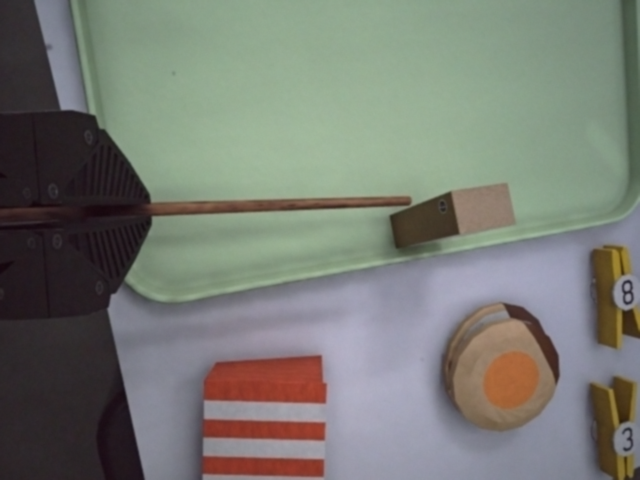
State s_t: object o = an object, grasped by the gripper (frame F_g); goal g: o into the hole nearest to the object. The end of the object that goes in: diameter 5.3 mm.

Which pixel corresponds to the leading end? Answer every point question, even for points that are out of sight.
(410, 200)

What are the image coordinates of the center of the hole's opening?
(442, 206)

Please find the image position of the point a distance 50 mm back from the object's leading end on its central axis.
(318, 203)

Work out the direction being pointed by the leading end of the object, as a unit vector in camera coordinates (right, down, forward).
[0.95, -0.06, 0.32]

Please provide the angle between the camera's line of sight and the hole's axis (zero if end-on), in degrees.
58°

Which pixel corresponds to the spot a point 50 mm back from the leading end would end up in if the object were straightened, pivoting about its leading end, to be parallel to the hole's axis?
(319, 214)

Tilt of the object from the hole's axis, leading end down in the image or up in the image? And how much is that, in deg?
down, 6°

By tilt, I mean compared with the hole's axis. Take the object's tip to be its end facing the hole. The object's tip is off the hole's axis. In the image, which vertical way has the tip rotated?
Down

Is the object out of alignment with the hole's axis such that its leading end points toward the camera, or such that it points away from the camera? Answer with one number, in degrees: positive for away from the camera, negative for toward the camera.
1

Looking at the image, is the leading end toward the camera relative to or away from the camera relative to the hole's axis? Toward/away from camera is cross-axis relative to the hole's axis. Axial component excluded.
away
